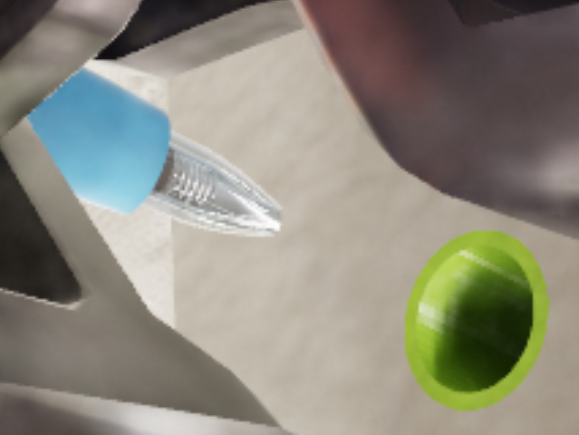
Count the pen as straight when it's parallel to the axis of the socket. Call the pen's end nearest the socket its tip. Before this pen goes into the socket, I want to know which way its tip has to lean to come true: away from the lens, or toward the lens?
Away from the lens

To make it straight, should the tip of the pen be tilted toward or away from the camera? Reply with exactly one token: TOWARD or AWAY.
AWAY

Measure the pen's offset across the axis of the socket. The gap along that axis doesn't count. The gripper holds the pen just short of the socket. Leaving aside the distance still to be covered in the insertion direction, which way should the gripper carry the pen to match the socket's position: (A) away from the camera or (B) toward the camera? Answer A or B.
B

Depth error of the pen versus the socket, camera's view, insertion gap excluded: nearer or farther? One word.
farther

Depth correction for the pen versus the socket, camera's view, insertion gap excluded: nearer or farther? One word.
nearer
